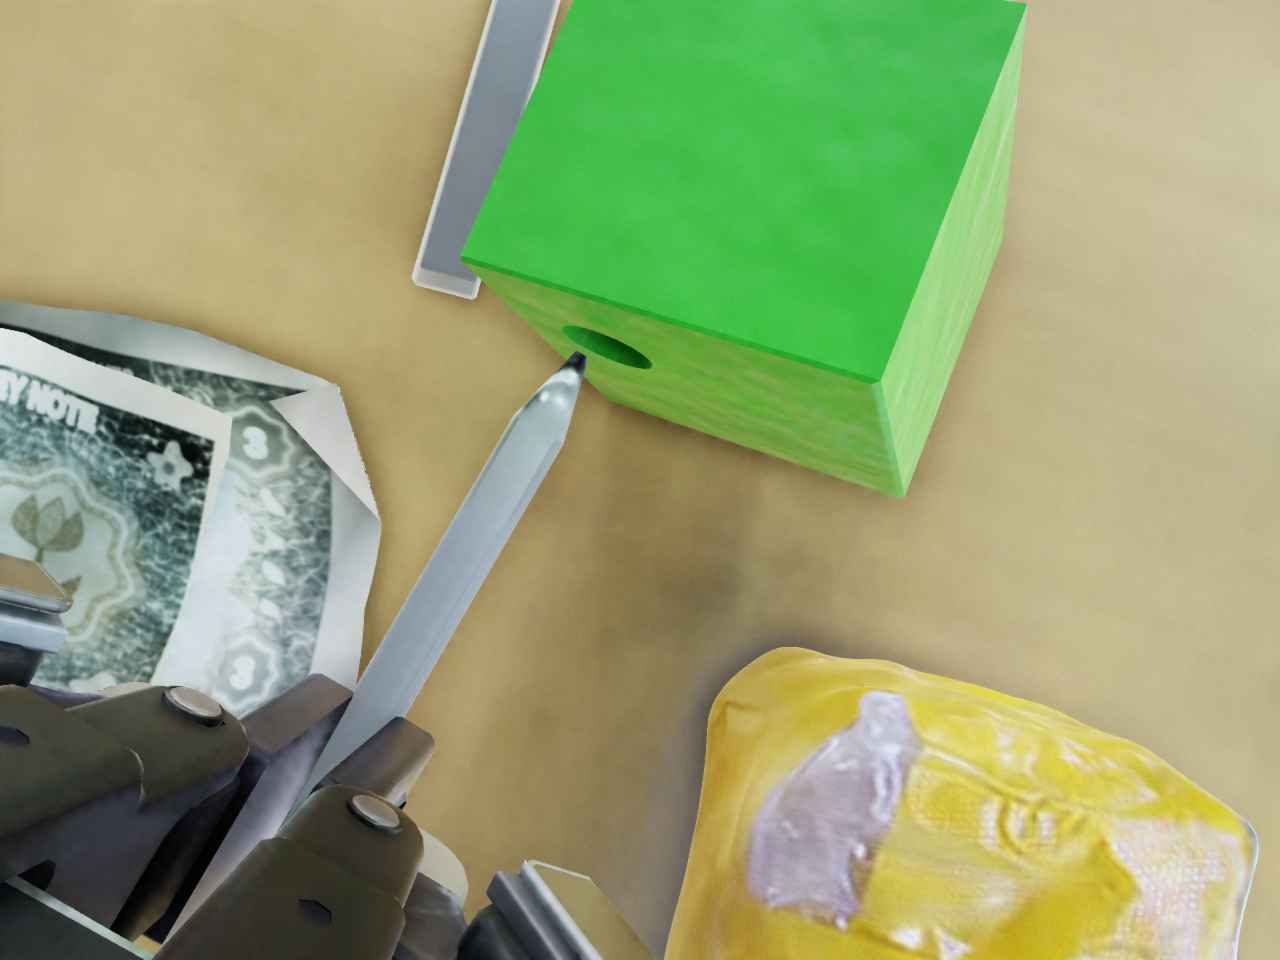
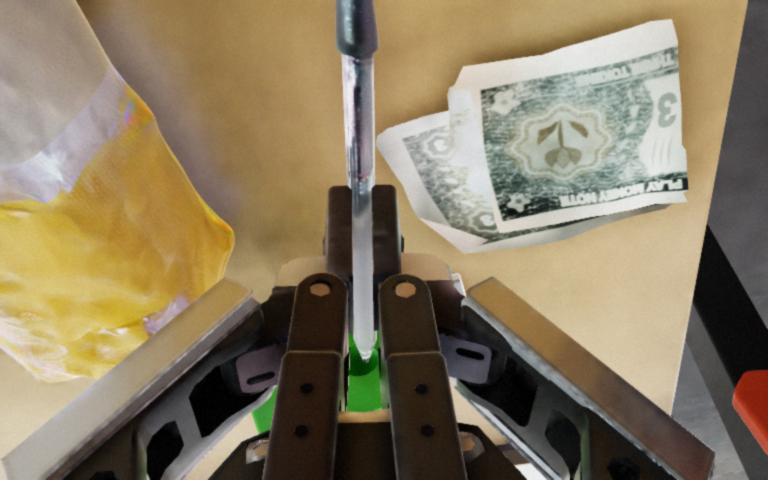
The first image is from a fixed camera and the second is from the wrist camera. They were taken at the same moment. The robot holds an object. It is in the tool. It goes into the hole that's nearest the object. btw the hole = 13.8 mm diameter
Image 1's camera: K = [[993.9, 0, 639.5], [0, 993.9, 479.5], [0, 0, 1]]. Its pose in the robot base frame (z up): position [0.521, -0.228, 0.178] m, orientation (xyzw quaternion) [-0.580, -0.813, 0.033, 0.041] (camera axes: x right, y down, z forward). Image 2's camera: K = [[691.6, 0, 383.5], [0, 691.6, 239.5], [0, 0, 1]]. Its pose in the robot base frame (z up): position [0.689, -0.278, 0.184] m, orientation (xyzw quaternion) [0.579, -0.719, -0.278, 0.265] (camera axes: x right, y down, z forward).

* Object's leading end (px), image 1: [582, 354]
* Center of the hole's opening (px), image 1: [606, 347]
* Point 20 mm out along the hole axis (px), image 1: [551, 478]
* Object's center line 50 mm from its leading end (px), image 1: [400, 673]
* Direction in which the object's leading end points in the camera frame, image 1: [0.49, -0.87, 0.03]
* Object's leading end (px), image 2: [366, 360]
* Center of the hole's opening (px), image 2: [359, 359]
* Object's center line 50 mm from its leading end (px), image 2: [361, 253]
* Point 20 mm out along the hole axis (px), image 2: [350, 325]
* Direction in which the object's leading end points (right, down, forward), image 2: [0.01, 0.75, 0.66]
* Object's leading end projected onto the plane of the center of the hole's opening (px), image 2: [367, 365]
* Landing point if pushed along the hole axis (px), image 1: [589, 336]

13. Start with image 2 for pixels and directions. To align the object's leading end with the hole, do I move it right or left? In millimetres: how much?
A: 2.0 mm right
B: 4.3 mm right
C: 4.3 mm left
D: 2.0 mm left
D

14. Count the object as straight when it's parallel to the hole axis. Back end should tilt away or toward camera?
toward

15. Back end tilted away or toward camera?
away

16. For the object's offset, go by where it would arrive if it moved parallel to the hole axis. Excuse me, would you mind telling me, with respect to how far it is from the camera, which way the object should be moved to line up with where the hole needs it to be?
Farther from the camera

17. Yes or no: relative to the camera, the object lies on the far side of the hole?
No

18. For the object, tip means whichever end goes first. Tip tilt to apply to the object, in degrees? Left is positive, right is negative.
-8°

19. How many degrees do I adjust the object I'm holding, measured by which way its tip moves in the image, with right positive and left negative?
8°

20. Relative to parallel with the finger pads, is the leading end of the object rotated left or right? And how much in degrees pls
Right, 1°

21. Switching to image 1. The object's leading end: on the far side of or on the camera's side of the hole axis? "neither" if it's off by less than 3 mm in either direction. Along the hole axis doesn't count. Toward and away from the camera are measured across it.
neither

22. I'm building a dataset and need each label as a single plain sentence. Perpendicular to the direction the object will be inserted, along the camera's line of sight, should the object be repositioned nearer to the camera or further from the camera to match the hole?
It should be repositioned further from the camera.
